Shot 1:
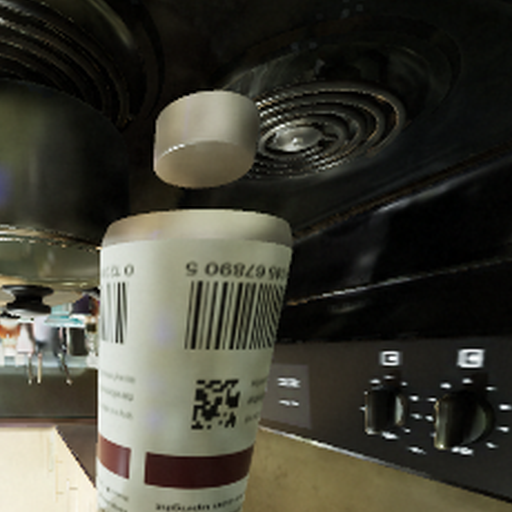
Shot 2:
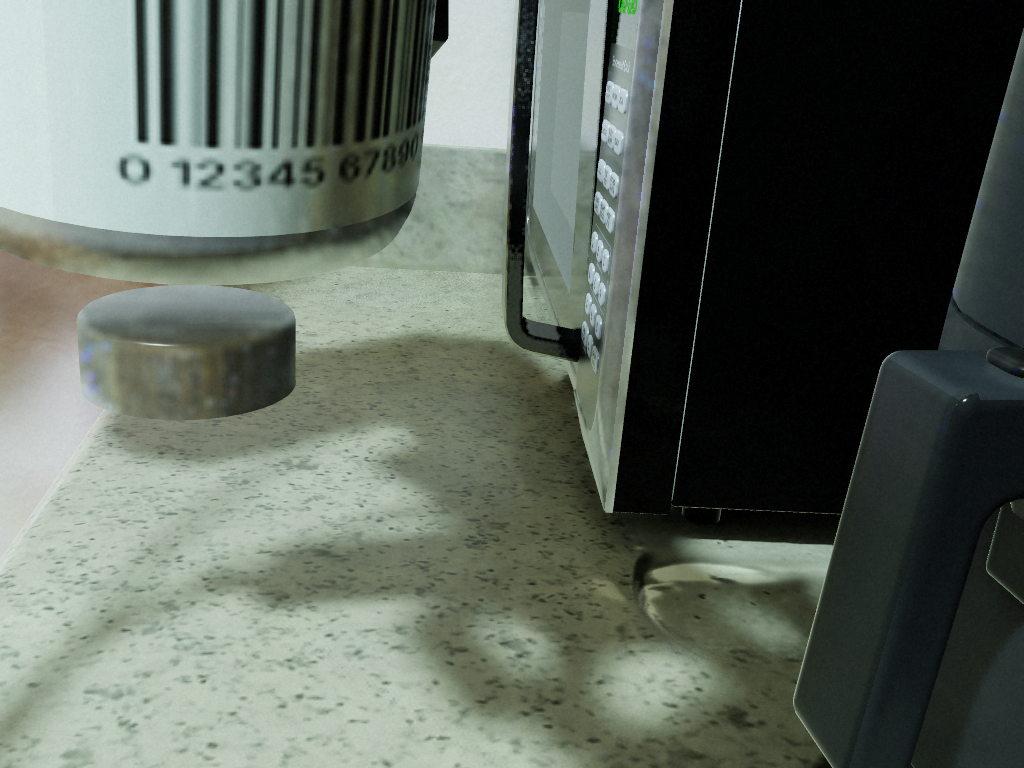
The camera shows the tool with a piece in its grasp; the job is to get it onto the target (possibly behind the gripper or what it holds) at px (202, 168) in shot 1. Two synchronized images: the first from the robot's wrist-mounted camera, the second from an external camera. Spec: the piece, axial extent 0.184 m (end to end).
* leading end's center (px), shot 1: x=195, y=229
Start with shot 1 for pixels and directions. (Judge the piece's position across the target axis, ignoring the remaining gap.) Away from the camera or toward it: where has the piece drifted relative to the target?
Away from it
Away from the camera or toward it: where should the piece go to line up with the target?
Toward it
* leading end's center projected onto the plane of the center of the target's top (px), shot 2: x=191, y=316
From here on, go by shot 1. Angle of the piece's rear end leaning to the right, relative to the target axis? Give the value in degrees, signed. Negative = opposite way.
-1
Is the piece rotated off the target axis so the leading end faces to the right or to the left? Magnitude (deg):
1° right
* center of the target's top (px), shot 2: x=188, y=309
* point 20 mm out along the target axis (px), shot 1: x=194, y=253
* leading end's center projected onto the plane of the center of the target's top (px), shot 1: x=200, y=173
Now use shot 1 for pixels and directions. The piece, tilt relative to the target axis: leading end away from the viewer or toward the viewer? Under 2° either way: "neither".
toward
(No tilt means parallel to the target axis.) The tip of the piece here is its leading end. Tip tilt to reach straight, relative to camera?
7° away from the camera.
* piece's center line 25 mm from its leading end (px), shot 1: x=185, y=324
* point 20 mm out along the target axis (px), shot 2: x=185, y=146
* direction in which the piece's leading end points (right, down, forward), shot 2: [-0.13, 0.89, 0.44]
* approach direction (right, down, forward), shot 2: [-0.08, 0.94, 0.34]
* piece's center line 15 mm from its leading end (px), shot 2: x=189, y=78
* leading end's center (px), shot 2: x=188, y=208
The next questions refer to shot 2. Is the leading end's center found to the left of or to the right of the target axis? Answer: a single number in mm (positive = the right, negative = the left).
+0.3
